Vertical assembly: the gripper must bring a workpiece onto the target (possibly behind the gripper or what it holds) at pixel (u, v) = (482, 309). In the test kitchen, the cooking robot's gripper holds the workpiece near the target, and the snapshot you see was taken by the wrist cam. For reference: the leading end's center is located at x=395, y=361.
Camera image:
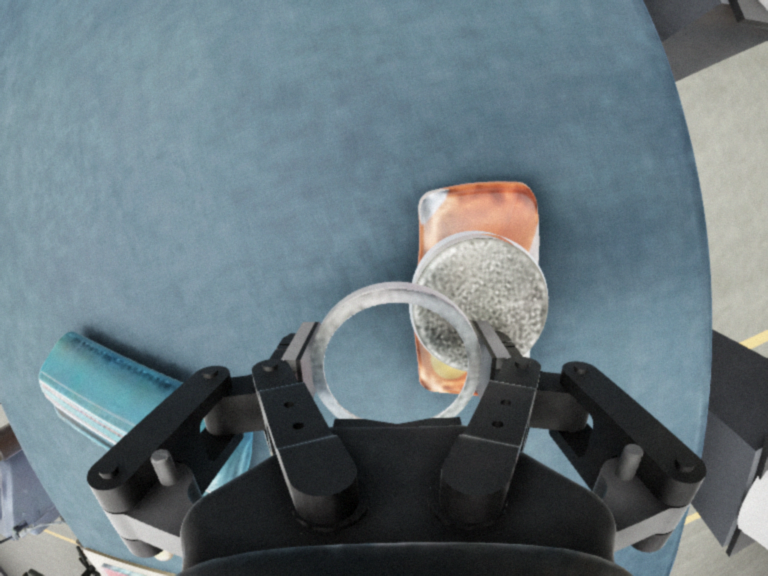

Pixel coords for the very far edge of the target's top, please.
x=485, y=373
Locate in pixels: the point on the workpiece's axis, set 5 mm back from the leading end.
x=395, y=367
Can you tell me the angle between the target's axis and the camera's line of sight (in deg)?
17°
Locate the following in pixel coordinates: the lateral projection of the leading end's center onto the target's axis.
x=487, y=319
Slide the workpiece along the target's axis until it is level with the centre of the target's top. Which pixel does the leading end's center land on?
x=398, y=348
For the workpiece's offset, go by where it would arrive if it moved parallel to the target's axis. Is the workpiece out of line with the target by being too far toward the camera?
No
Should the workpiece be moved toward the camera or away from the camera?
toward the camera
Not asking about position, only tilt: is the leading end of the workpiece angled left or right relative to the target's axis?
left
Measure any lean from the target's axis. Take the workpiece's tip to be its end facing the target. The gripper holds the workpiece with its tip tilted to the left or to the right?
The tip is tilted to the left.
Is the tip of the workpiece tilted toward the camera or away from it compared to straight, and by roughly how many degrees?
Toward the camera, 6°
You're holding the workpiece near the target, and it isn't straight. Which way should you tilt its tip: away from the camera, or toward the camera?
away
